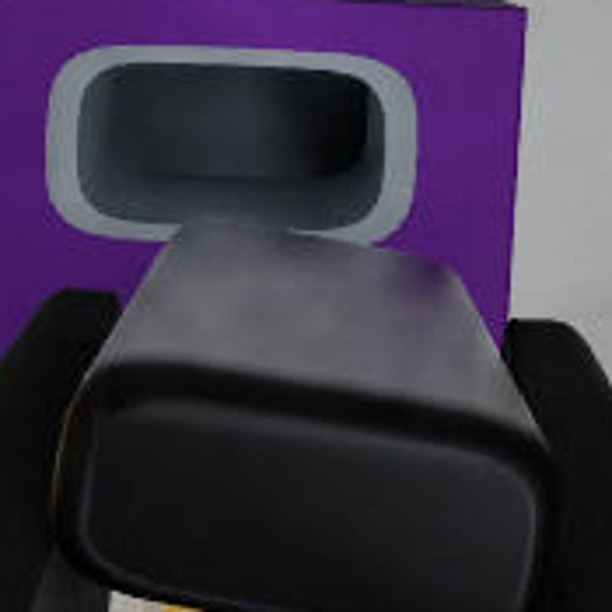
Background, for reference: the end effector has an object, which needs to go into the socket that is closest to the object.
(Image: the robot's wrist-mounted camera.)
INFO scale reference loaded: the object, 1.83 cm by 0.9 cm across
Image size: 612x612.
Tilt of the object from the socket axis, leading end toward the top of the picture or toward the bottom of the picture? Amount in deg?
1.7 degrees down
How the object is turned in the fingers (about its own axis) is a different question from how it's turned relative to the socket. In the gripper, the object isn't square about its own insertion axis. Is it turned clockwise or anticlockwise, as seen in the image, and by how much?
clockwise, 6.8°
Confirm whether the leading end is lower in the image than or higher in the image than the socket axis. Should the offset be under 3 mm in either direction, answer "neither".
lower
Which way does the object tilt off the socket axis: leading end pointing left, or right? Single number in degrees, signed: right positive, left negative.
0.6
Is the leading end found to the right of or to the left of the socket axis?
right
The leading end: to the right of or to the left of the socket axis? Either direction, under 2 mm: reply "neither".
right
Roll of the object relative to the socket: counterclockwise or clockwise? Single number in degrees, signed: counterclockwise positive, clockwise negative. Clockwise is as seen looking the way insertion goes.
-7.4
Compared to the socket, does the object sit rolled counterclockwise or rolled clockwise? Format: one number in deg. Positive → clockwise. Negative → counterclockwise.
7.4
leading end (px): (308, 309)
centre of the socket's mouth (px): (230, 146)
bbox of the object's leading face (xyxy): [151, 218, 466, 399]
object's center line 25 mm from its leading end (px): (307, 372)
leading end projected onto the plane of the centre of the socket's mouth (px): (306, 274)
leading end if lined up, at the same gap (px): (224, 168)
